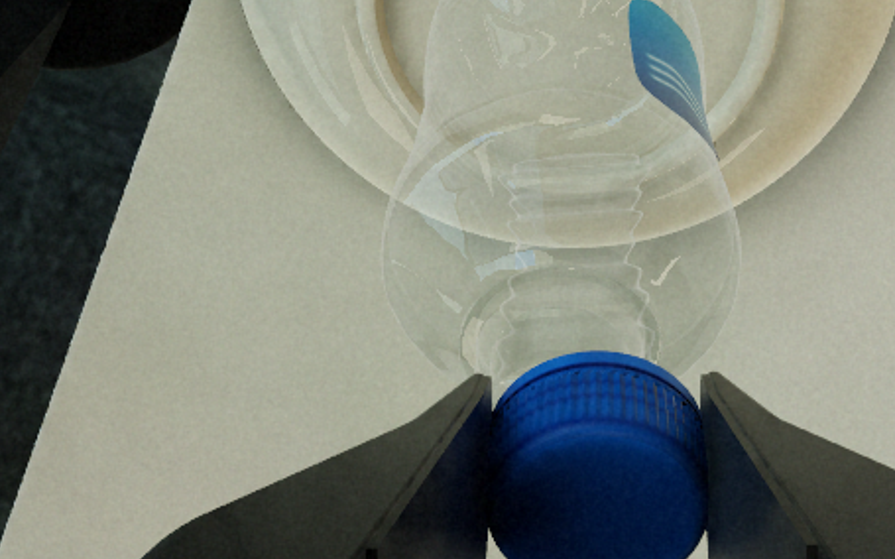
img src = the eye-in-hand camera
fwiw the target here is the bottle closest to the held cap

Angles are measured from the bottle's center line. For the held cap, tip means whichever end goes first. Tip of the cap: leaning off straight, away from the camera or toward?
Away

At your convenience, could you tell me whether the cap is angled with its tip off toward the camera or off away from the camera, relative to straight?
Away

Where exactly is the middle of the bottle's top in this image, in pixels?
[559, 419]

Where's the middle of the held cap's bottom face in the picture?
[596, 439]

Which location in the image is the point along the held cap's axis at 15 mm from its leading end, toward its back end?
[598, 509]

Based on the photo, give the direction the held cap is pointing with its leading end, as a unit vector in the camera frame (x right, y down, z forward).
[-0.03, -0.51, 0.86]

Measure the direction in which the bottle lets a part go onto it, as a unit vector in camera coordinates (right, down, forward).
[-0.02, -0.57, 0.82]

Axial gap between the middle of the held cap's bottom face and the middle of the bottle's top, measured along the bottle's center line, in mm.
4.2 mm

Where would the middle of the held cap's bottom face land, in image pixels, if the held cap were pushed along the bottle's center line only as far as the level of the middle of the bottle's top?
[595, 419]

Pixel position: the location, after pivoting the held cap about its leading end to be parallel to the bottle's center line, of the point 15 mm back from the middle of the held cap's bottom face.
[597, 515]

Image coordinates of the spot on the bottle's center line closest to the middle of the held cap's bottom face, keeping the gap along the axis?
[558, 439]
